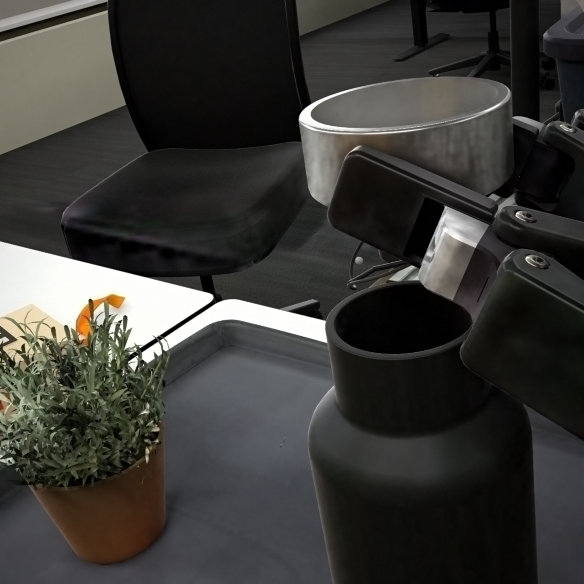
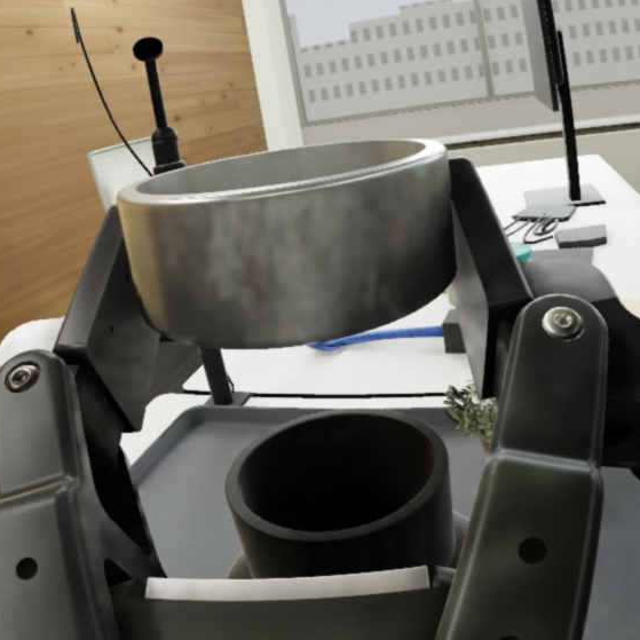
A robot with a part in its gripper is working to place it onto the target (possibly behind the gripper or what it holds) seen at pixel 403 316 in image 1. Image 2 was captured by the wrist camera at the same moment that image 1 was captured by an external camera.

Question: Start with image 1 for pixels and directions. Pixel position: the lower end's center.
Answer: (409, 179)
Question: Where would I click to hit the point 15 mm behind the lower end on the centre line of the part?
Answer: (404, 126)
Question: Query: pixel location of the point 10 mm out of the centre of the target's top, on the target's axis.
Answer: (400, 287)
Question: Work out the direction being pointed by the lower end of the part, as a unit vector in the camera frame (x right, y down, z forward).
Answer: [0.15, 0.90, 0.42]
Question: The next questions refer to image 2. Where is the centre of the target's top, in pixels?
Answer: (335, 465)
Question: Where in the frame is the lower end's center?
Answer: (298, 284)
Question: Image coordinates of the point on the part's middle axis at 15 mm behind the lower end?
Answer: (286, 202)
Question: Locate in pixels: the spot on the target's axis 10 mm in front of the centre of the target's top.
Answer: (327, 427)
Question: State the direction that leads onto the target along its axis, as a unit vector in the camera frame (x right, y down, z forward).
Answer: [0.17, 0.97, 0.18]
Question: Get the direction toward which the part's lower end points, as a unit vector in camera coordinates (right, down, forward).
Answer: [0.14, 0.97, 0.18]
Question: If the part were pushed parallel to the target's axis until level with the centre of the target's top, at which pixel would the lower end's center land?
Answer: (336, 481)
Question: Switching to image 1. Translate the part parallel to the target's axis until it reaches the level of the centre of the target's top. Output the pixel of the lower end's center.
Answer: (423, 316)
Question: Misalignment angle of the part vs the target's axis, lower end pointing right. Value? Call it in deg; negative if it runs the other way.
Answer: -0.5
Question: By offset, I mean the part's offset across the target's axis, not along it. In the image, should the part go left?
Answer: Yes
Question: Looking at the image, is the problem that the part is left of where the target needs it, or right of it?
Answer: It's right of it.
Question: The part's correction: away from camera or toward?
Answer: Away from the camera.
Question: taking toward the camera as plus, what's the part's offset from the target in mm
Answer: +2 mm
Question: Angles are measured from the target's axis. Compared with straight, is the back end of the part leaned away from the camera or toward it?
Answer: Away from the camera
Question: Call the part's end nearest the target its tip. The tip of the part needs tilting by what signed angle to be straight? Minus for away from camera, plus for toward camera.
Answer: -1.7°
